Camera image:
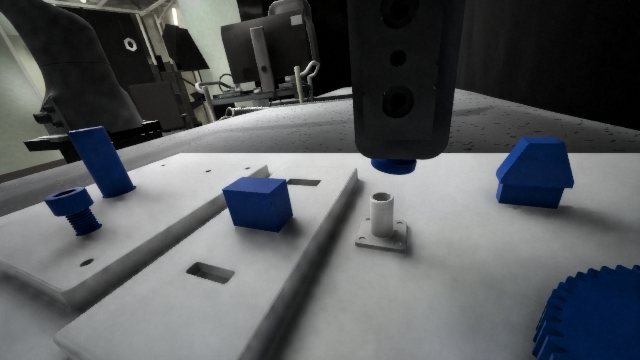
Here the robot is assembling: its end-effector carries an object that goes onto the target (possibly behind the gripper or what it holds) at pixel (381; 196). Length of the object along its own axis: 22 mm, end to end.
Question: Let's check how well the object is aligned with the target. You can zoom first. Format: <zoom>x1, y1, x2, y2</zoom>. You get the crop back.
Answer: <zoom>320, 130, 420, 230</zoom>
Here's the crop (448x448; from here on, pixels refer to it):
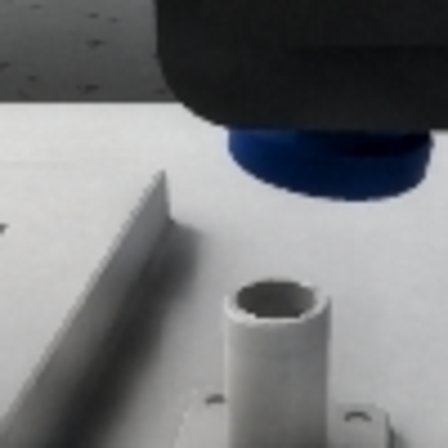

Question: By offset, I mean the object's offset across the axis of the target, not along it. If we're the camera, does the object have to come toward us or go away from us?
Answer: away from us

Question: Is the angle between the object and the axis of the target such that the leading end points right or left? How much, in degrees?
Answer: 9° left

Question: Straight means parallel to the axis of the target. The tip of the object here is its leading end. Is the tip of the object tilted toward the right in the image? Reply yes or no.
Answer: no

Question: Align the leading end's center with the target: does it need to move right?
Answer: No
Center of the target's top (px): [275, 298]
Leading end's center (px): [323, 161]
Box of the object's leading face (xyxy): [226, 126, 424, 204]
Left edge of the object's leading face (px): [226, 149]
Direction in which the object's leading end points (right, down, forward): [-0.03, 0.89, 0.46]
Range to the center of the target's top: 8.2 cm
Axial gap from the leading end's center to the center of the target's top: 12.5 mm
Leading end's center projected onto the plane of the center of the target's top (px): [321, 313]
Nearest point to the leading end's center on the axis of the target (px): [274, 151]
